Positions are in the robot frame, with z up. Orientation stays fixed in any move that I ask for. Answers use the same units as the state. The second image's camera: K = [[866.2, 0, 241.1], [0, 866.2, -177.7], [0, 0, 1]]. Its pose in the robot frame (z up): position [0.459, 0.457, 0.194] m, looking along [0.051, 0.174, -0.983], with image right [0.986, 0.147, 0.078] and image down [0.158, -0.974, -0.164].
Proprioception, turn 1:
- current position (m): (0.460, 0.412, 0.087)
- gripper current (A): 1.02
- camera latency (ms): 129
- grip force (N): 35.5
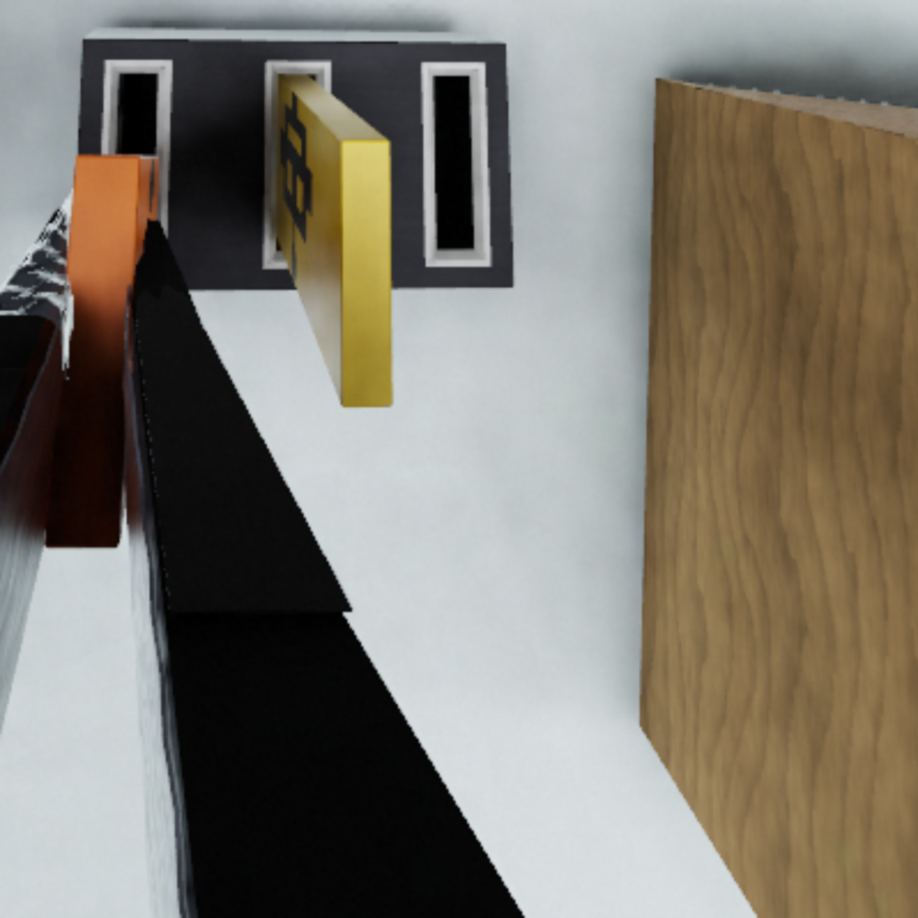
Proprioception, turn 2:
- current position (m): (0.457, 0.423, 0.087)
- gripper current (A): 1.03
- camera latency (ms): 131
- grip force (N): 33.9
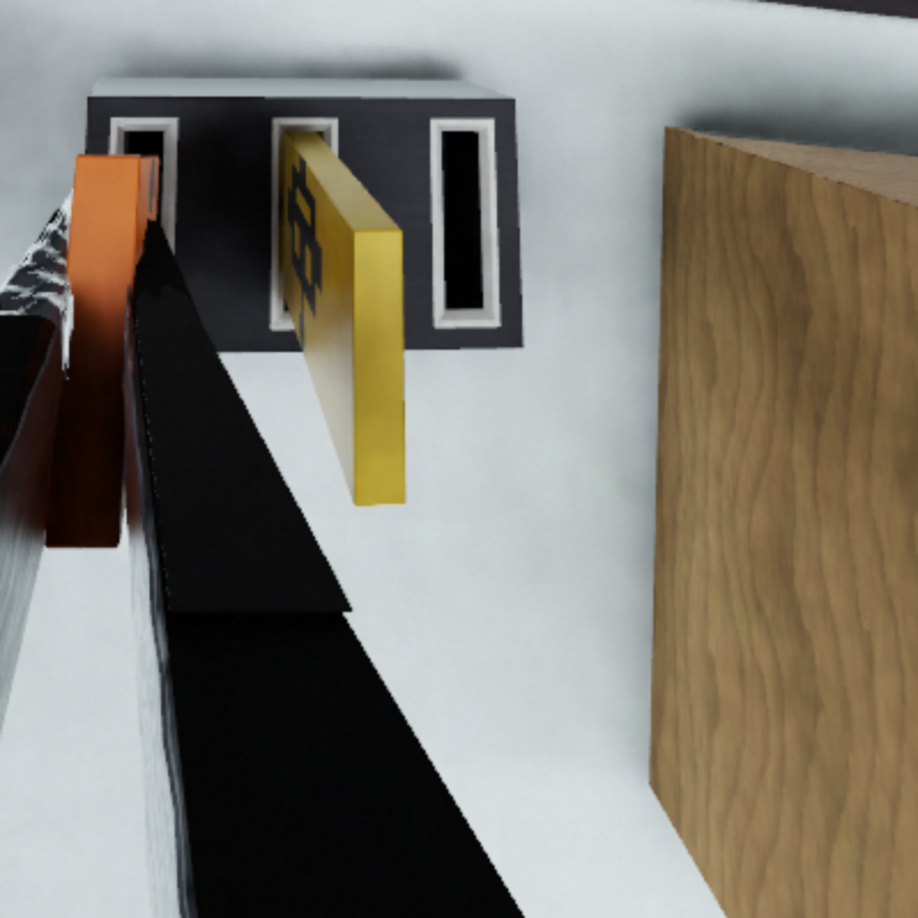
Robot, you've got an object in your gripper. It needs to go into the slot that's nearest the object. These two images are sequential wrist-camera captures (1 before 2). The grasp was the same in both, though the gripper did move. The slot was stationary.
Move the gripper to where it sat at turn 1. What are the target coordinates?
(0.460, 0.412, 0.087)
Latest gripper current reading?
1.03 A
